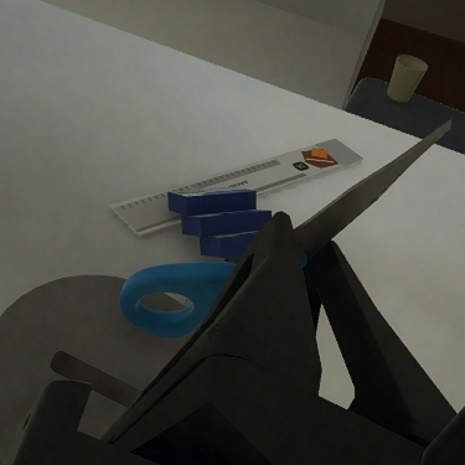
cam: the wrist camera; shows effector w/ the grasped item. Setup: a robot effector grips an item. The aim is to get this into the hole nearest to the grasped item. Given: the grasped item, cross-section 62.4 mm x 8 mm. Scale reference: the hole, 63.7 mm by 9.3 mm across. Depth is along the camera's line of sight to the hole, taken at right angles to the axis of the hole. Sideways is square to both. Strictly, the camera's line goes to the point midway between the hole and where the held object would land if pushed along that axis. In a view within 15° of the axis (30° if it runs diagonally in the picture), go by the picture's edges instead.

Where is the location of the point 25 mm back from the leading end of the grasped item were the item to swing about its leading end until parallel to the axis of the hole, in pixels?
(216, 304)

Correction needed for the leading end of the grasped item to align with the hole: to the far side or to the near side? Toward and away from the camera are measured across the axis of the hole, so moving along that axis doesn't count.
Near side

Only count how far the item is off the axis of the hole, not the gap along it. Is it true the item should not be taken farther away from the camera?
Yes

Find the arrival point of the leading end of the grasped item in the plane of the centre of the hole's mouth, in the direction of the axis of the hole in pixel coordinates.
(168, 355)

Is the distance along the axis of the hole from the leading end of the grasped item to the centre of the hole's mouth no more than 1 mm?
No

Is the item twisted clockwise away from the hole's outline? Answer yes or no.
No

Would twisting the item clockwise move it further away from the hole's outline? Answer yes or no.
No

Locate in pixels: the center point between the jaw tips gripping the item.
(294, 239)

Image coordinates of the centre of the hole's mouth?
(133, 398)

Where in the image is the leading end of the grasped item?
(182, 340)

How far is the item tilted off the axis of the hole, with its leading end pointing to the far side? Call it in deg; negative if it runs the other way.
11

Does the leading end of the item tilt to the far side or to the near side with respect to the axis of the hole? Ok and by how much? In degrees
11° to the far side

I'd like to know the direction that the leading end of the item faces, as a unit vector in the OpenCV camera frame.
[-0.45, 0.35, 0.82]

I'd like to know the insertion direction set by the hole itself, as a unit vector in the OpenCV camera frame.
[-0.50, 0.51, 0.70]

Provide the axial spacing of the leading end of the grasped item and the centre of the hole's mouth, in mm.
12

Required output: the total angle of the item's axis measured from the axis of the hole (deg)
12
